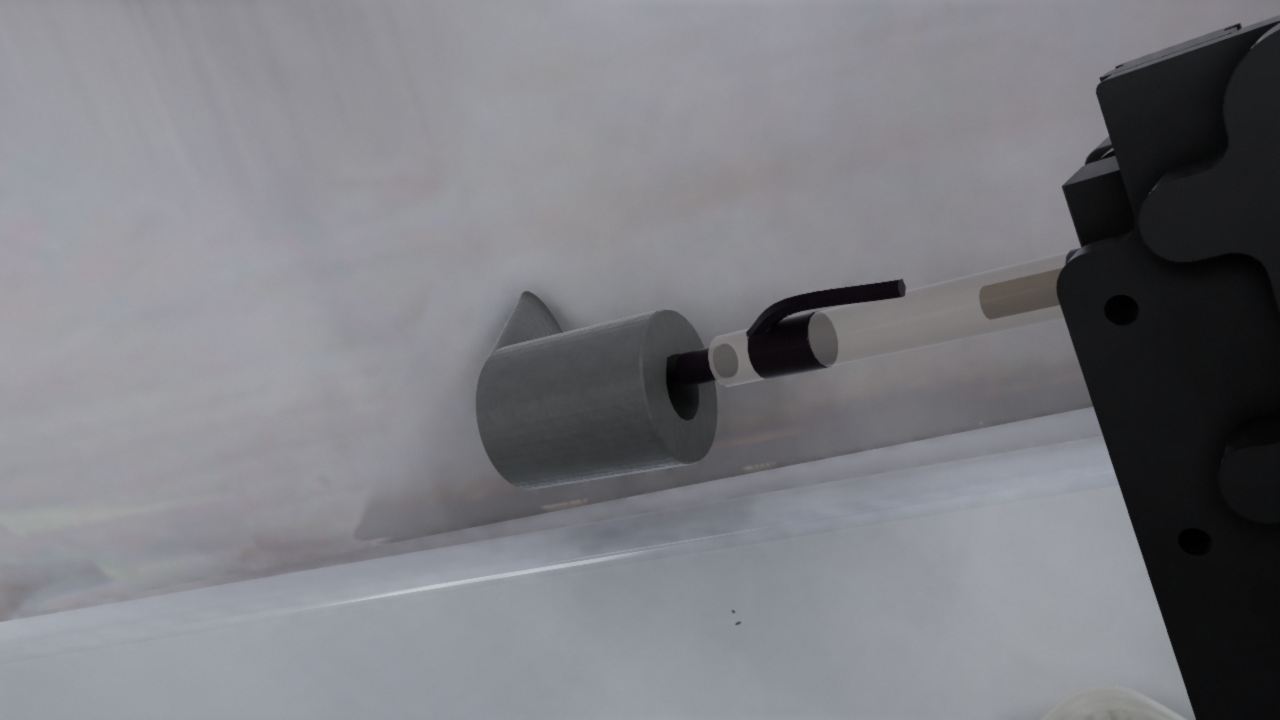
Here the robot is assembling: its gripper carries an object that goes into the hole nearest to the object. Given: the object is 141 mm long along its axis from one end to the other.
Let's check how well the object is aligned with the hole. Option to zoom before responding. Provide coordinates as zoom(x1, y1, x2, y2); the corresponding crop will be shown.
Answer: zoom(590, 250, 860, 520)
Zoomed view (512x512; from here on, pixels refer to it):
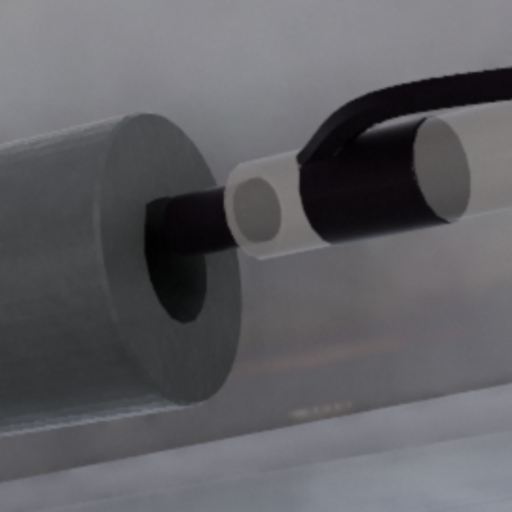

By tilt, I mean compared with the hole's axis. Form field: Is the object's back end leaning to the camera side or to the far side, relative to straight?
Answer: The back end leans 11° to the camera side.

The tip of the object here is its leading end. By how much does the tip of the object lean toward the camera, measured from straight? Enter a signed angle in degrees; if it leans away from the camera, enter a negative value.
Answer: -11°

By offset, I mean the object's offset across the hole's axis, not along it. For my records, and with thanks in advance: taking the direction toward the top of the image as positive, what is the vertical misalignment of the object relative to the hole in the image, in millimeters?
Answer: +3.2 mm

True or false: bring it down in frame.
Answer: True

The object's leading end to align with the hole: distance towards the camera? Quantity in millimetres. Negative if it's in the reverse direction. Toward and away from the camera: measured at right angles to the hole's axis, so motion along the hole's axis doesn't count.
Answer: -3.2
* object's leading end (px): (182, 226)
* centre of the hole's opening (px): (174, 256)
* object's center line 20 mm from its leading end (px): (330, 194)
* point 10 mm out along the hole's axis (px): (253, 241)
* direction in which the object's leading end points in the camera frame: [-0.75, 0.18, 0.64]
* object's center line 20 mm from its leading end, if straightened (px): (346, 193)
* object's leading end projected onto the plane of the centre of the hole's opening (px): (156, 232)
